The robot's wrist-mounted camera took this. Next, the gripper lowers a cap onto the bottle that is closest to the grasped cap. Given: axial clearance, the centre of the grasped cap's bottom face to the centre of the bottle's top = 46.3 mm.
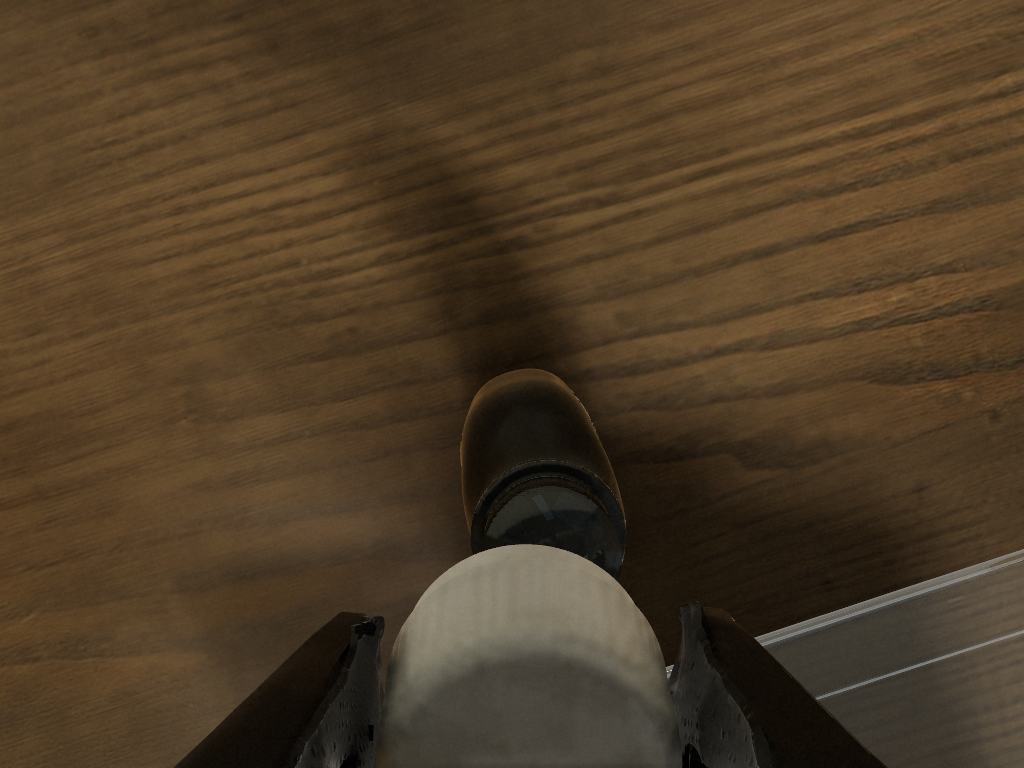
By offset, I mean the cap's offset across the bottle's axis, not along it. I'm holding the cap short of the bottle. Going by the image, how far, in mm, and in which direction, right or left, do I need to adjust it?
5.0 mm, right
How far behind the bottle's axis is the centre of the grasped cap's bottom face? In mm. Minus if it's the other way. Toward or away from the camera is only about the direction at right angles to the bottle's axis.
-2.2
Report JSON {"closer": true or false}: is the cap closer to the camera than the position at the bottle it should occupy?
{"closer": true}
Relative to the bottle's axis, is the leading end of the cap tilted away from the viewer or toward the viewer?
toward
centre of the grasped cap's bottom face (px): (525, 657)
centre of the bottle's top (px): (551, 559)
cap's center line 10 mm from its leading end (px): (527, 707)
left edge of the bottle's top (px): (481, 566)
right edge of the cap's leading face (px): (648, 646)
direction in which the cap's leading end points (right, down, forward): [0.00, -0.22, 0.98]
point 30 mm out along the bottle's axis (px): (561, 622)
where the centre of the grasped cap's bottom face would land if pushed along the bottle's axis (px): (521, 550)
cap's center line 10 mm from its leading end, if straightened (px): (526, 695)
